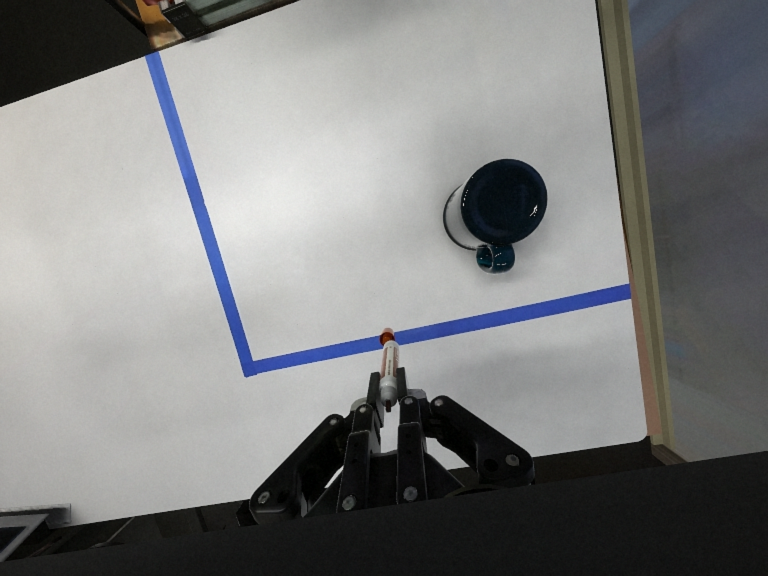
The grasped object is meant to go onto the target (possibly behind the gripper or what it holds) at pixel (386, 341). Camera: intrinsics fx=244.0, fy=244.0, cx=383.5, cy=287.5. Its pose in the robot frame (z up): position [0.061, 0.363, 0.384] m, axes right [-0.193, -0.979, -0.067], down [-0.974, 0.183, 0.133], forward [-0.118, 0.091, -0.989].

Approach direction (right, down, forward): [0.07, -0.13, 0.99]
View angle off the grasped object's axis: 21 degrees
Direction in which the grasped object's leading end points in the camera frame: [0.05, -0.13, 0.99]
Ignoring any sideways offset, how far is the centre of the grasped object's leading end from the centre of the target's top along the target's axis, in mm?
Can't tell exactly at this size: roughly 0 to 21 mm. A closer look would settle it.
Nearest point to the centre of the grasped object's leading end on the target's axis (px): (386, 342)
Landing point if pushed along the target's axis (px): (391, 347)
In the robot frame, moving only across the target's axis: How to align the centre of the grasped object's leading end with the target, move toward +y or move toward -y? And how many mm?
+y, 3.8 mm
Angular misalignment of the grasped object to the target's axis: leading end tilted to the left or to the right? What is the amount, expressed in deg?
Left, 1 degree
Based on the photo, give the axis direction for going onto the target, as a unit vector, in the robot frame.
[0.00, 0.00, -1.00]
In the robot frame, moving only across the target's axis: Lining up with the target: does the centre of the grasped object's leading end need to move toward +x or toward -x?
+x
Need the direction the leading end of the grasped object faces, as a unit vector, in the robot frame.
[0.00, 0.02, -1.00]
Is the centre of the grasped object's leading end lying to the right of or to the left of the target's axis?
Right
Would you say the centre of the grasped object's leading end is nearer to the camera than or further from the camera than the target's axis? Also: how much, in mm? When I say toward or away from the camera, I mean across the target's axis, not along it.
Further, 6.0 mm
